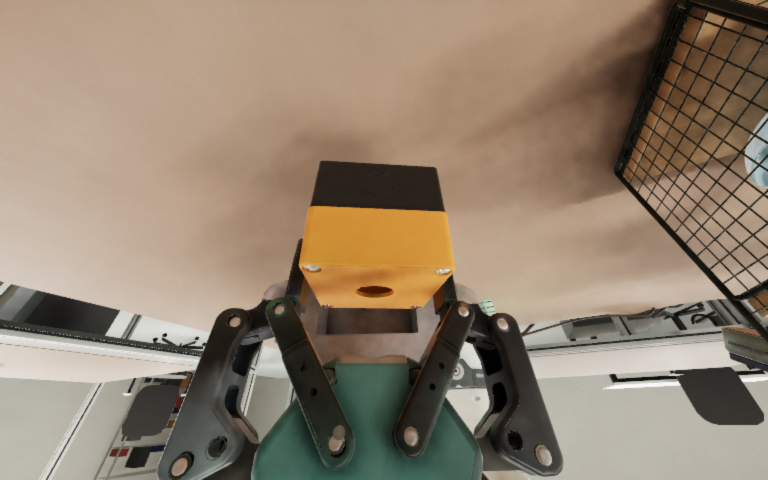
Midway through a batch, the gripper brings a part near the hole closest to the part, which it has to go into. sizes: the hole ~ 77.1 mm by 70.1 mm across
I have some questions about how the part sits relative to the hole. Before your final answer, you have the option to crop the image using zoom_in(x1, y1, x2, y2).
zoom_in(250, 110, 520, 380)
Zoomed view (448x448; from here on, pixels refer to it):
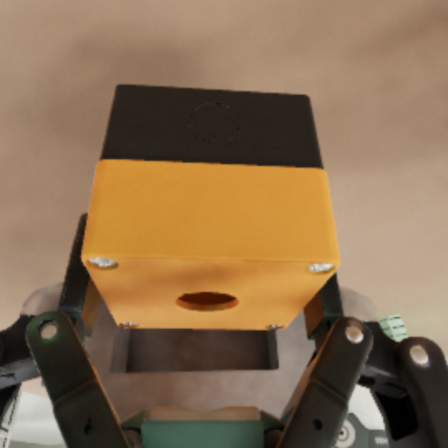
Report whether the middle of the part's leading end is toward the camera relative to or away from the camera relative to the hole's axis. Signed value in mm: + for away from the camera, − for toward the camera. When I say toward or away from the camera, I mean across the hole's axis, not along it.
8.2
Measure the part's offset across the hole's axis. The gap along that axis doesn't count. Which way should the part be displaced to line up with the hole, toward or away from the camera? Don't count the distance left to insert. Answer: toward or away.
toward
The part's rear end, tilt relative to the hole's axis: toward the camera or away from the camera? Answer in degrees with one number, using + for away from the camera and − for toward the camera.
-7
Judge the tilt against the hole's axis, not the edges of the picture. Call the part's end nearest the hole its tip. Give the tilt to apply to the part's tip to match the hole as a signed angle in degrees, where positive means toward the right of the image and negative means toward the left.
+4°
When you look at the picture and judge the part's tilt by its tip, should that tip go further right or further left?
The tip should go further right.
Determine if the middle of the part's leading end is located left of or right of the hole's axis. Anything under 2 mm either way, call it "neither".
Right
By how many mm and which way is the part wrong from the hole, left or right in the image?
5.4 mm right
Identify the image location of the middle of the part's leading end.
(203,260)
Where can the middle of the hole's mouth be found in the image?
(196,298)
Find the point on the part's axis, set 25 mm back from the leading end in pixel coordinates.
(206,236)
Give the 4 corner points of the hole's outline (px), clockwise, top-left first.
(127,240), (266,238), (279,369), (109,373)
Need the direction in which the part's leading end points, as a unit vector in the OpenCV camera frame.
[-0.08, 0.49, 0.87]
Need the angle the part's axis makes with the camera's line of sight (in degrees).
23
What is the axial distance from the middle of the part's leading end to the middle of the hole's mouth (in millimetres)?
23.7
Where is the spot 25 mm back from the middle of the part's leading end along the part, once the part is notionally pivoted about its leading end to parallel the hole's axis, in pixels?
(202,230)
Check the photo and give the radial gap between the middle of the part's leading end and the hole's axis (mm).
9.8
